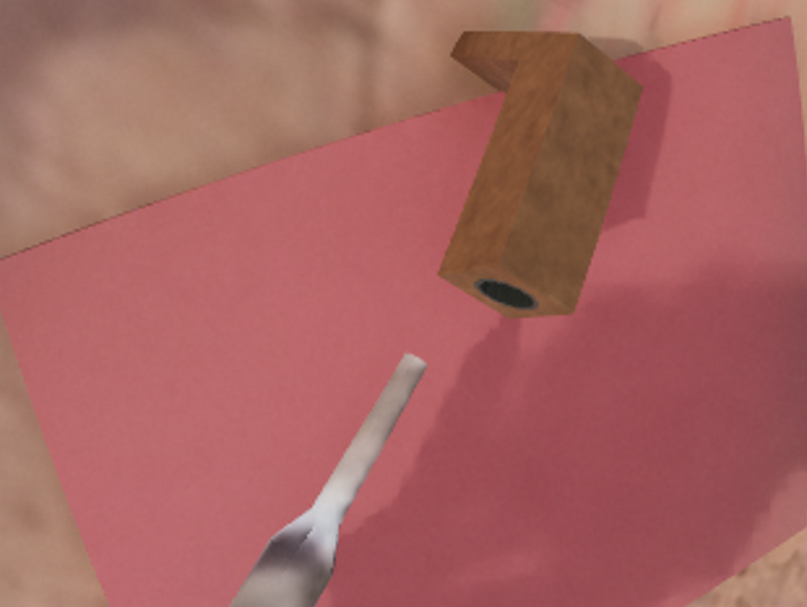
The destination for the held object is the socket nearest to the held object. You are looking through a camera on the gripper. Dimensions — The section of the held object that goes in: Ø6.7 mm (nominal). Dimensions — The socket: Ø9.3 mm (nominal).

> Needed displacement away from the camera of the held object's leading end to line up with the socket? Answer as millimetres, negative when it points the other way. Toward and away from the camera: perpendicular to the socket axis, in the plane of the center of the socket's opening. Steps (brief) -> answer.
Leading end at (416, 359), socket at (506, 294)
Gap along the axis ≈ 15.4 mm
Pushed straight in, it lands at (450, 272)
Its miss has a component of 1.2 px closer to the camera
Scale that way ≈ 2.0 px/mm
Offset = 1.2 / 2.0 = 0.6 mm
Final answer: 0.6
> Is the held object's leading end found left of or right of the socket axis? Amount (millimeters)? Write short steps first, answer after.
Leading end at (416, 359), socket at (506, 294)
Gap along the axis ≈ 15.4 mm
Pushed straight in, it lands at (450, 272)
Its miss has a component of 60.1 px left
Scale that way ≈ 6.2 px/mm
Offset = 60.1 / 6.2 = 9.7 mm
Final answer: Left, 9.7 mm
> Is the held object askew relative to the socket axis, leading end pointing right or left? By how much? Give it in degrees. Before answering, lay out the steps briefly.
Leading end at (416, 359)
30 mm back along its center line: (319, 527)
If it were straight, that would be at (343, 539)
The difference has a component of 27.2 px left
At about 6.59 px/mm, that's 27.2 / 6.59 = 4.1 mm
Its rear end leans asin(4.1 / 30) = 8° that way, so its leading end points right
Final answer: Right, 8°
